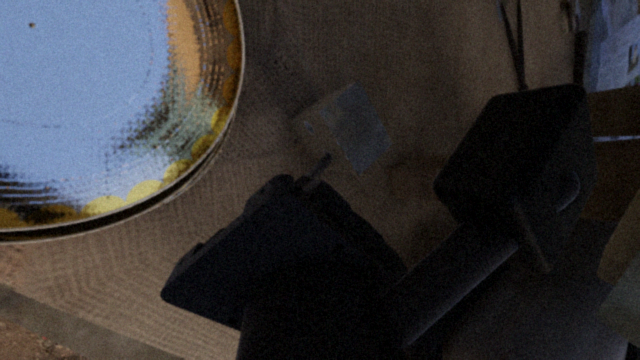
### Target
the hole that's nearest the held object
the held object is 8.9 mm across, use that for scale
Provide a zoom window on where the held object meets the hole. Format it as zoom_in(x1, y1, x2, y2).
zoom_in(260, 110, 360, 210)
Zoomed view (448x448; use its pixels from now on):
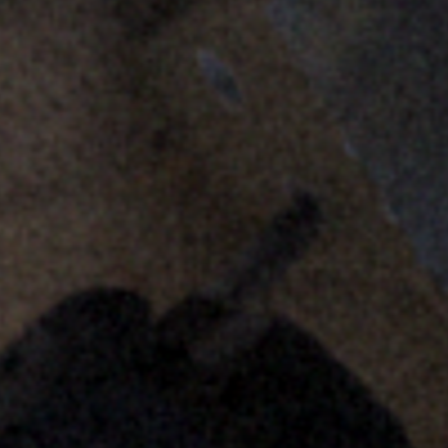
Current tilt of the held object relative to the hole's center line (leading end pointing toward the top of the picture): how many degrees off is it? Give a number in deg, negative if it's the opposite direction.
4
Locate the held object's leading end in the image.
[303, 222]
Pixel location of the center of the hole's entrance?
[304, 202]
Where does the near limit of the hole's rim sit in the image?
[312, 195]
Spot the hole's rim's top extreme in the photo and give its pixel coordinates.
[285, 180]
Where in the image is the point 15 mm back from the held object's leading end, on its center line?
[255, 270]
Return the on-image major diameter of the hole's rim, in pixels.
58 px
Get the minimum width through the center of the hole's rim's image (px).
20 px
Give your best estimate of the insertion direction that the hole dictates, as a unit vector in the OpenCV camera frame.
[0.72, -0.65, 0.24]
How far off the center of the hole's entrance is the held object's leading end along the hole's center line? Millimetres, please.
3.0 mm
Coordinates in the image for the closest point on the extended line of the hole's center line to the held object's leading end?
[293, 211]
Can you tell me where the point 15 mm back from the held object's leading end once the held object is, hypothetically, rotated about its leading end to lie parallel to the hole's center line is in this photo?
[249, 269]
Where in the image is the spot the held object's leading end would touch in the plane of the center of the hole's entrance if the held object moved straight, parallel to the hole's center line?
[314, 212]
